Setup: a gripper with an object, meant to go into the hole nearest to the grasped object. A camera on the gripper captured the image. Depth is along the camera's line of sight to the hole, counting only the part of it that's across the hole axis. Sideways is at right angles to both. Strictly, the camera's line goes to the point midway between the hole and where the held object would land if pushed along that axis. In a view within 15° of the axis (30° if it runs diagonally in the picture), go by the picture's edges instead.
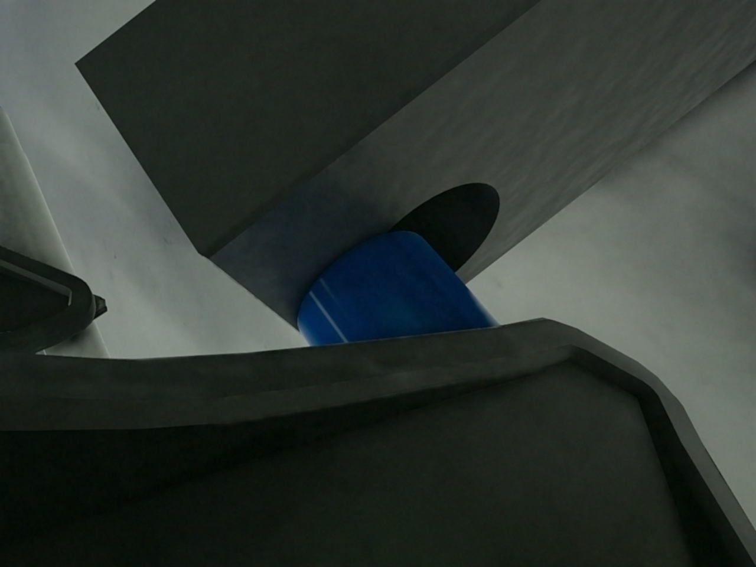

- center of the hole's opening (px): (428, 250)
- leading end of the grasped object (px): (362, 285)
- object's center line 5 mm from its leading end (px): (392, 325)
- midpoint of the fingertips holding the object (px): (426, 397)
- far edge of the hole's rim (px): (447, 279)
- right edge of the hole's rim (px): (498, 194)
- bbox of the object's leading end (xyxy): [294, 228, 425, 337]
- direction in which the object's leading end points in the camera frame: [-0.55, -0.71, 0.44]
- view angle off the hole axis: 65°
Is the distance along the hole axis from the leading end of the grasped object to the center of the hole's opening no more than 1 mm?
yes
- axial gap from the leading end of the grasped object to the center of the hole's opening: 0.0 cm
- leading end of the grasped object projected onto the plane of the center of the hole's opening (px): (361, 284)
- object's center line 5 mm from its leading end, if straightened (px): (392, 325)
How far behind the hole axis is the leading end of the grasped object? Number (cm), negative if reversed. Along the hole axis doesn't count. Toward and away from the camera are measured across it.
-0.3
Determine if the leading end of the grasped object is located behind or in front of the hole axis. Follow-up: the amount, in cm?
in front, 0.3 cm
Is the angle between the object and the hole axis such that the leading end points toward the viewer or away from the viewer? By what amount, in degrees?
away, 1°
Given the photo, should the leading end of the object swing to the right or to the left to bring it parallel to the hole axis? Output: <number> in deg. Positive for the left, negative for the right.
0
